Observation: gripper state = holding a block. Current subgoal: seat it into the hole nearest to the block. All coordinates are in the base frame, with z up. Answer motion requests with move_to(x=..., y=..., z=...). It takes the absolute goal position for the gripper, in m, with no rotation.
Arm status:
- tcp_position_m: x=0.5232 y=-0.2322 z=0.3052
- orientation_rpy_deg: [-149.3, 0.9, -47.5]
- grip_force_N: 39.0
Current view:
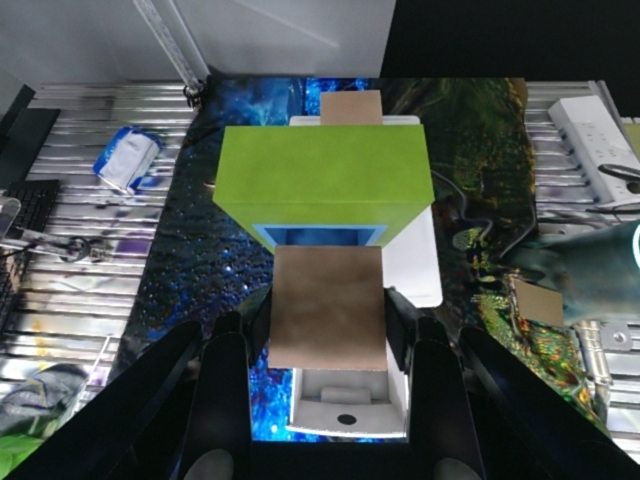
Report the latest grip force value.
39.0 N
